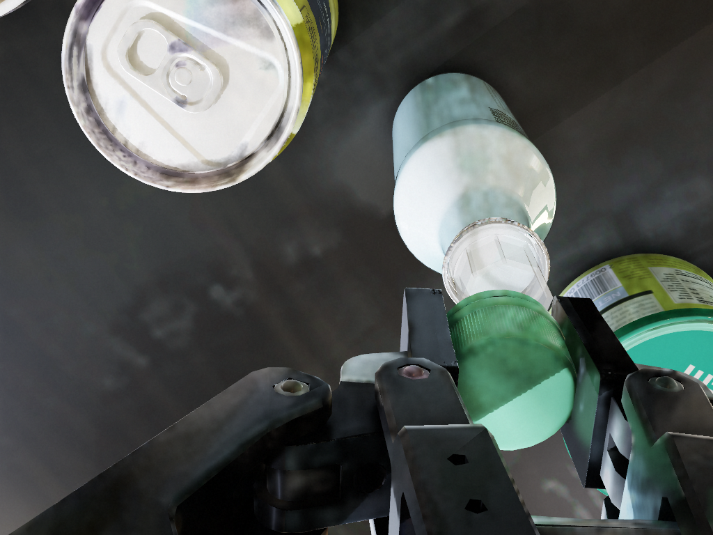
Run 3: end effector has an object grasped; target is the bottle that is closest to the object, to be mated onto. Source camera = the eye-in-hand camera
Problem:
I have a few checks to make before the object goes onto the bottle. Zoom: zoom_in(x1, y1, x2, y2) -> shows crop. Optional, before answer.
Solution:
zoom_in(350, 230, 570, 450)
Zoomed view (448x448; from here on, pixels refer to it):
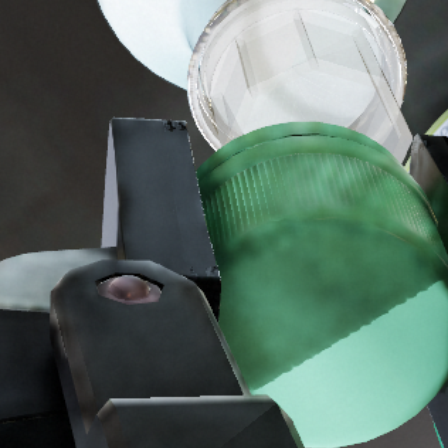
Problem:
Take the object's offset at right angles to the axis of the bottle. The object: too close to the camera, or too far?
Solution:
Too close
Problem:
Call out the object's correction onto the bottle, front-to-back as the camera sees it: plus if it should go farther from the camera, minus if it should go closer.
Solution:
+2 mm
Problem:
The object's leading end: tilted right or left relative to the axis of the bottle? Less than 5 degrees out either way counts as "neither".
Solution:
neither
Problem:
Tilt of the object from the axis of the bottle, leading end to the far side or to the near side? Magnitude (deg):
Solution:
0 degrees
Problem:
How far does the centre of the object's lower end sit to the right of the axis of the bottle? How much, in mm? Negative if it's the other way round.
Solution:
-5
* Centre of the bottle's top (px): (317, 145)
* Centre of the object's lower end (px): (296, 234)
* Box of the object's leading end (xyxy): [170, 119, 423, 342]
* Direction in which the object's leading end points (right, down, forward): [0.02, -0.40, 0.92]
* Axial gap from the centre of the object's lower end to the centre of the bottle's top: 22 mm
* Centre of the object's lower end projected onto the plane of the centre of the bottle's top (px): (271, 138)
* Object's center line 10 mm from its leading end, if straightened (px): (310, 285)
